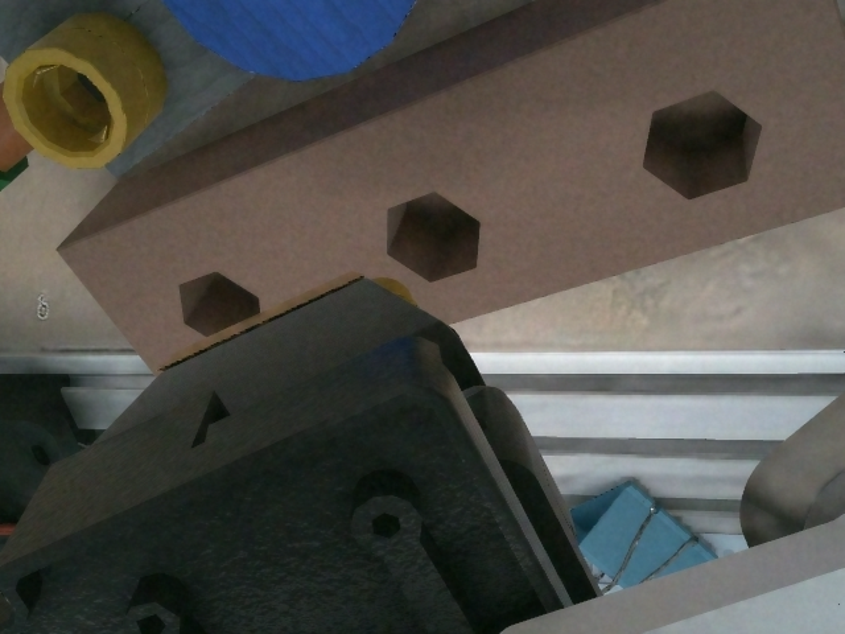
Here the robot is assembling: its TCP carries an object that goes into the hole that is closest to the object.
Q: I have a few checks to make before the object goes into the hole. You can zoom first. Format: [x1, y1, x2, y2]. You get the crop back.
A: [220, 110, 500, 390]
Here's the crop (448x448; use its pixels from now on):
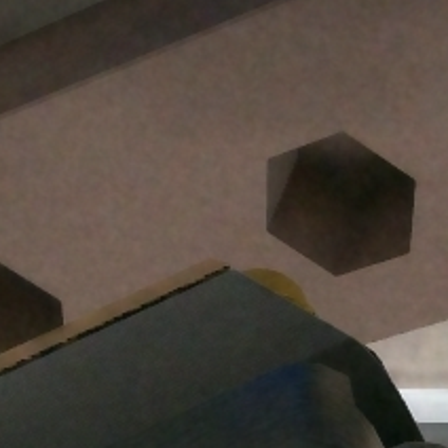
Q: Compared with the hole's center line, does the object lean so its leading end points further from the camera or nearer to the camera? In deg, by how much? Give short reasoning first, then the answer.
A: Leading end at (260, 308)
10 mm back along its center line: (257, 337)
If it were straight, that would be at (244, 347)
The difference has a component of 12.8 px nearer to the camera
At about 5.25 px/mm, that's 12.8 / 5.25 = 2.4 mm
Its back end leans asin(2.4 / 10) = 14° that way, so its leading end points further from the camera
Answer: 14° further
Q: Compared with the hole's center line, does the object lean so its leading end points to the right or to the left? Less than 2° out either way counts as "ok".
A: Left
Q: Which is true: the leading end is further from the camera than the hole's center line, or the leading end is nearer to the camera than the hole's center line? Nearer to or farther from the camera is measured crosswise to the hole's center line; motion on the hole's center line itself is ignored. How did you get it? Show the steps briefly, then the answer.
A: Leading end at (260, 308), hole at (339, 206)
Gap along the axis ≈ 36.4 mm
Pushed straight in, it lands at (310, 184)
Its miss has a component of 9.8 px nearer to the camera
Scale that way ≈ 4.89 px/mm
Offset = 9.8 / 4.89 = 2.0 mm
Answer: Nearer
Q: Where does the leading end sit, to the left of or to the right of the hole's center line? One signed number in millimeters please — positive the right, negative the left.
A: -5.8
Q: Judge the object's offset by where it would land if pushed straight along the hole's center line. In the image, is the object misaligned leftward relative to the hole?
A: Yes
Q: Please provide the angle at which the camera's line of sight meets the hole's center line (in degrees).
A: 34
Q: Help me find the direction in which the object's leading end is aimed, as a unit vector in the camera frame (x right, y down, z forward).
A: [0.01, -0.43, 0.90]
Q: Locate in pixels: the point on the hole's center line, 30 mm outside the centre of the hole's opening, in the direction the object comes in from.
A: (301, 307)
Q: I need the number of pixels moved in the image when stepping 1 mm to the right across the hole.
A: 5.9
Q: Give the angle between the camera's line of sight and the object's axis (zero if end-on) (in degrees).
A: 25
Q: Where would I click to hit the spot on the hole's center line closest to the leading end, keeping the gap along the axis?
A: (292, 331)
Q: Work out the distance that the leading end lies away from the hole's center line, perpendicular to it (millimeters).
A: 6.2
